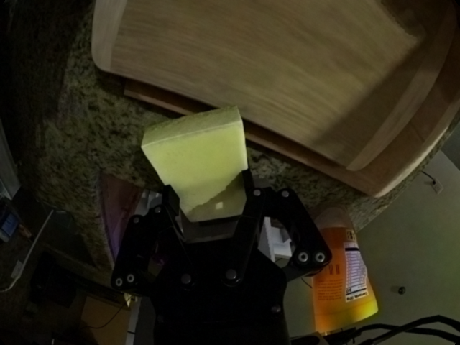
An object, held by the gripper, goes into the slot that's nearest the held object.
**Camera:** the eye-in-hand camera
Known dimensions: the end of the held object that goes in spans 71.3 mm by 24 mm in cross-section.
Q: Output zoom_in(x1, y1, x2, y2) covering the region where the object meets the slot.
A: zoom_in(80, 120, 300, 340)
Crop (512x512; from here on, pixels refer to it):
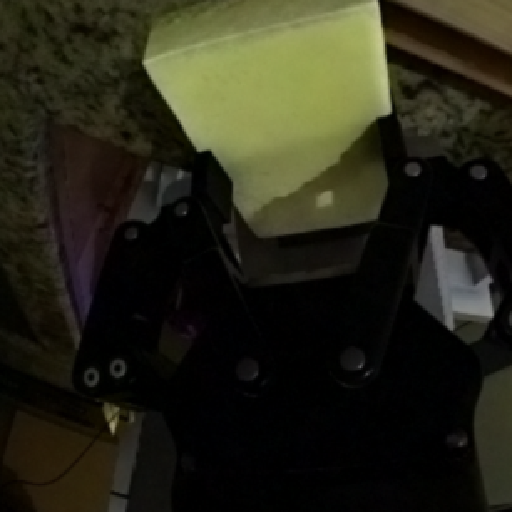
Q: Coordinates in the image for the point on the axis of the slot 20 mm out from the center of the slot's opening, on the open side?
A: [311, 213]
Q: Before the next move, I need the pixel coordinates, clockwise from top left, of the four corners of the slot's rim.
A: [258, 204], [391, 175], [401, 227], [264, 252]
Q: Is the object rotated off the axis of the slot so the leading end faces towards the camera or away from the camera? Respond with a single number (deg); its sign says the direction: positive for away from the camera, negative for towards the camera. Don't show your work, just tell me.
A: 1
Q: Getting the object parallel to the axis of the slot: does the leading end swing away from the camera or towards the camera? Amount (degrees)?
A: towards, 1°
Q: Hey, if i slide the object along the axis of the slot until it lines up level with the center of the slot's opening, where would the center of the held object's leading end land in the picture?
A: [336, 210]
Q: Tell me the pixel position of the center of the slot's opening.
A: [326, 216]
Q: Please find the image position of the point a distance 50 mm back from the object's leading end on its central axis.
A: [303, 145]
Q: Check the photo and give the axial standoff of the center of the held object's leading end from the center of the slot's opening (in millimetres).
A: 11.0 mm
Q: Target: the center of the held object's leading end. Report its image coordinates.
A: [329, 208]
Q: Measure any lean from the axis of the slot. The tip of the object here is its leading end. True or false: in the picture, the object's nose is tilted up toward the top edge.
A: False
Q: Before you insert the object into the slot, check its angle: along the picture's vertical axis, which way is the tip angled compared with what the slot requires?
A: Down
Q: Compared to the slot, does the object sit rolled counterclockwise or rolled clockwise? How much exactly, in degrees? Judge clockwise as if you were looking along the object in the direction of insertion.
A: counterclockwise, 3°
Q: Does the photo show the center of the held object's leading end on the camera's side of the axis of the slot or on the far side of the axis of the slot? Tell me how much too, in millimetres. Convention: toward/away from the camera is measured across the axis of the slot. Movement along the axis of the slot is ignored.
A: camera's side, 4.6 mm
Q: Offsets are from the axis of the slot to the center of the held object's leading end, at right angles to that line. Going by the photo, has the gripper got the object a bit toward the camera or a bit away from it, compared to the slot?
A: A bit toward the camera, 4.6 mm.
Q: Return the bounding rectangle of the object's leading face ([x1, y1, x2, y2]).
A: [258, 174, 406, 241]
